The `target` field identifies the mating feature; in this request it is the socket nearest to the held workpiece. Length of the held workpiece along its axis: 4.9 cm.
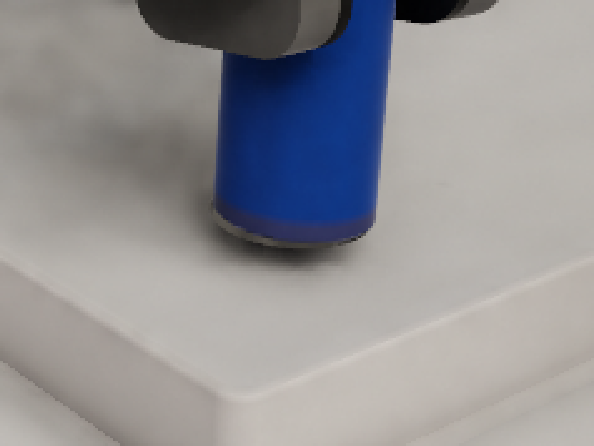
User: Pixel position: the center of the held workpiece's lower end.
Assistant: [293, 213]
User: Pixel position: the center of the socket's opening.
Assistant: [289, 212]
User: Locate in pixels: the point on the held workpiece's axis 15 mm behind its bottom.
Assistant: [303, 74]
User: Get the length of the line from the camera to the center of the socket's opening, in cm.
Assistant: 18.6 cm
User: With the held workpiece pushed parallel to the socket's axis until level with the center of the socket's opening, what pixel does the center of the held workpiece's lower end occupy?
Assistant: [290, 249]
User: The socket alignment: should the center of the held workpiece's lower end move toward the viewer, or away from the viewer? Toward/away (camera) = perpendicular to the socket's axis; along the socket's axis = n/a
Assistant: away
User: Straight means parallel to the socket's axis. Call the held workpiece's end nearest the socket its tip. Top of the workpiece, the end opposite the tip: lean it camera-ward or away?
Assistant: Camera-ward
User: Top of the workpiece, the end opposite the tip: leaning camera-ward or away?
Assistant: Away
